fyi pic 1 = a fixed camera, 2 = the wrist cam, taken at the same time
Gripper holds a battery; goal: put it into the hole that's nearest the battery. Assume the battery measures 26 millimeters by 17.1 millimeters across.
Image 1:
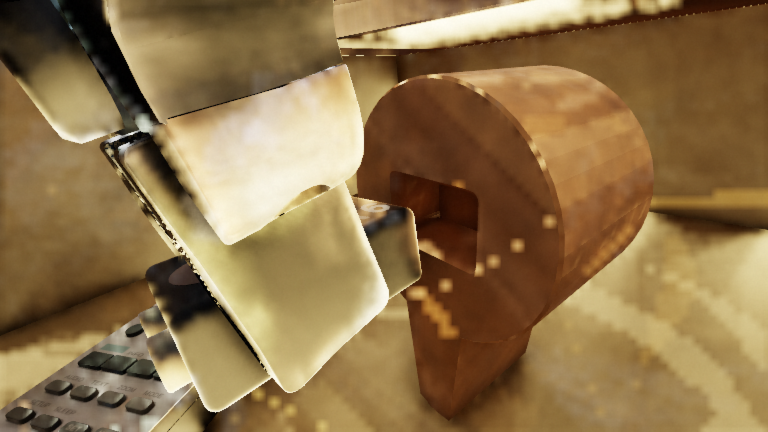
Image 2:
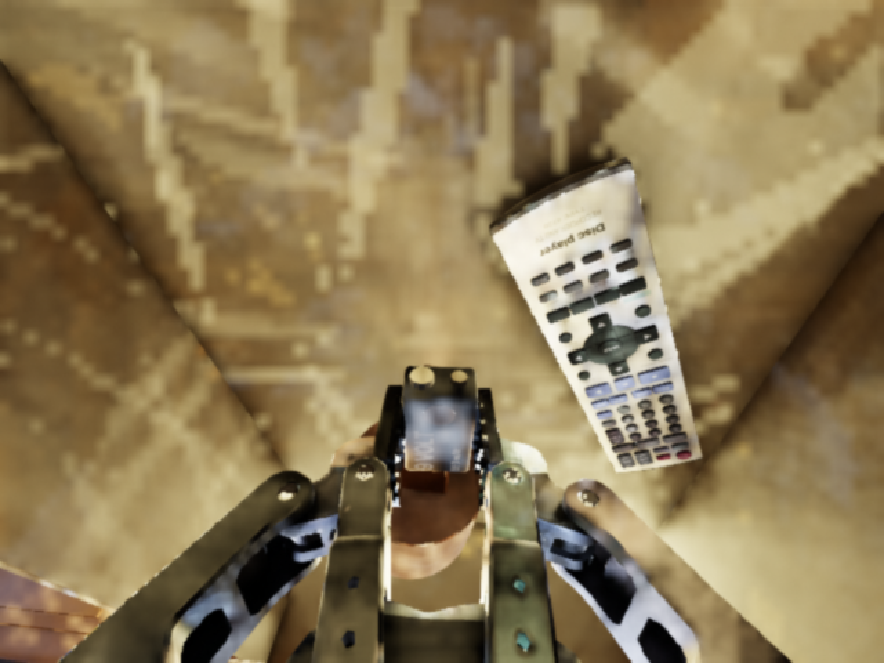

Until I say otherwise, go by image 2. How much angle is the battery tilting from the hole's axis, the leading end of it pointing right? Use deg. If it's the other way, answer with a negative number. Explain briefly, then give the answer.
Leading end at [437, 454]
30 mm back along its center line: [439, 409]
If it were straight, that would be at [445, 412]
The difference has a component of 6.9 px left
At about 2.68 px/mm, that's 6.9 / 2.68 = 2.6 mm
Its back end leans asin(2.6 / 30) = 5° that way, so its leading end points right
=> 5
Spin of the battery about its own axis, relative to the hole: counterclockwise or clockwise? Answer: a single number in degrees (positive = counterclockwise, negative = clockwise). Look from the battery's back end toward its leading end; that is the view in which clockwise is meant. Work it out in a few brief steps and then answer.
Across its leading end, its midline runs from [406, 453] to [467, 455]
Matched to the hole, that would run from [407, 451] to [467, 458]
So it's rolled about 5° counterclockwise
=> 5
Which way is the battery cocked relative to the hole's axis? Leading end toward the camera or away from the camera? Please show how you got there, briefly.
Leading end at [437, 454]
30 mm back along its center line: [439, 409]
If it were straight, that would be at [445, 412]
The difference has a component of 2.2 px away from the camera
At about 2.18 px/mm, that's 2.2 / 2.18 = 1.0 mm
Its back end leans asin(1.0 / 30) = 2° that way, so its leading end points toward the camera
=> Toward
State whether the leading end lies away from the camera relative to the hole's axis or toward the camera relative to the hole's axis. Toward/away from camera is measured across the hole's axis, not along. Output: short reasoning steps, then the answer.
Image 2: leading end at [437, 454], hole at [417, 468]
Image 1: leading end at [381, 231], hole at [428, 218]
Let g be the gap along the axis, d the offset away from image 2's camera, and s the offset to the right in image 2
s ≈ 7.3 mm
In image 2 it looks 6.5 mm out along the axis: 0.47 g + 0.88 d - 0.04 s = 6.5
In image 1 it looks 11.5 mm out along the axis: 0.77 g + 0.34 d + 0.54 s = 11.5
Solving: g = 8.4 mm, d = 3.2 mm
=> Away
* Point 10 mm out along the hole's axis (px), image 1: [394, 231]
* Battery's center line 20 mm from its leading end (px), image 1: [308, 268]
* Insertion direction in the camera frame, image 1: [0.79, -0.29, 0.54]
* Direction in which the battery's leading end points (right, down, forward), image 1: [0.73, -0.34, 0.59]
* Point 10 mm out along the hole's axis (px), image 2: [419, 456]
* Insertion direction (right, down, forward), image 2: [-0.11, 0.75, 0.65]
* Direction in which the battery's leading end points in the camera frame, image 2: [-0.03, 0.78, 0.63]
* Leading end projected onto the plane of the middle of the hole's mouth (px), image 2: [435, 464]
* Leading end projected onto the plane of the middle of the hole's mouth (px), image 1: [408, 221]
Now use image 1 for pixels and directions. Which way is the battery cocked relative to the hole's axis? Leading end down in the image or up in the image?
Up
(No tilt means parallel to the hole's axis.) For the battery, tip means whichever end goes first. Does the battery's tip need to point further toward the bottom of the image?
Yes
